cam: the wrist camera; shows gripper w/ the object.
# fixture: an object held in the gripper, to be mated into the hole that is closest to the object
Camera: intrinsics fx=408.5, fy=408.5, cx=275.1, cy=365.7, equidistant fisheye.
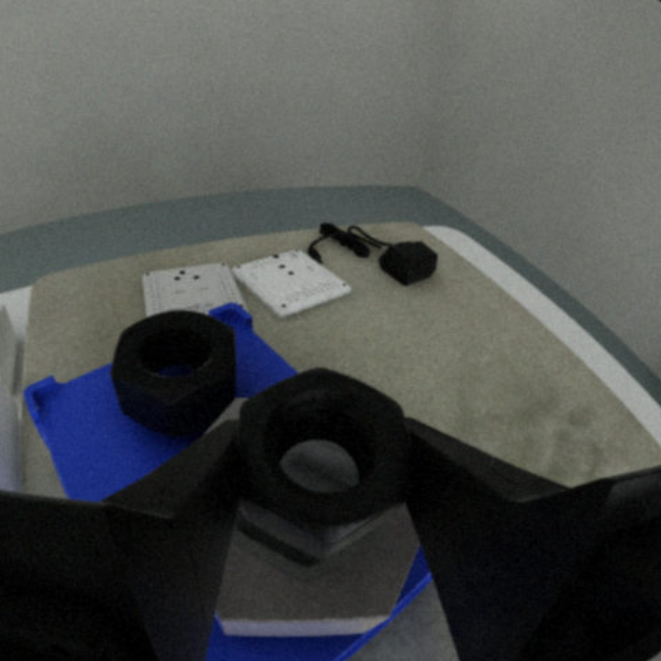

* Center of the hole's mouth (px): (303, 495)
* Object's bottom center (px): (316, 481)
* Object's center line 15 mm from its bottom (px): (321, 461)
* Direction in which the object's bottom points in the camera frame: [0.00, 0.58, 0.81]
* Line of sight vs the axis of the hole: 28.7 deg
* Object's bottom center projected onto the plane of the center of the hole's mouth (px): (307, 509)
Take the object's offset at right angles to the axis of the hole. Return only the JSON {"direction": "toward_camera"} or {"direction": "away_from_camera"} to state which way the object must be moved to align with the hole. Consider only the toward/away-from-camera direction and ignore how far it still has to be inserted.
{"direction": "away_from_camera"}
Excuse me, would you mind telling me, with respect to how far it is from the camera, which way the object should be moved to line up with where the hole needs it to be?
Farther from the camera
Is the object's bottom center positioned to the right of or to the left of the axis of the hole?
Right
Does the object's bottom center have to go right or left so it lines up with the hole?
Left
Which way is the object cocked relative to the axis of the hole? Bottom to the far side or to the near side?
Far side
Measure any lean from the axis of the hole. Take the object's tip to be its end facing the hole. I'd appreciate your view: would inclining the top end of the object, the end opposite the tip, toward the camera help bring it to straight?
No
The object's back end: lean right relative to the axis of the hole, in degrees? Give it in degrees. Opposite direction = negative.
-0.9
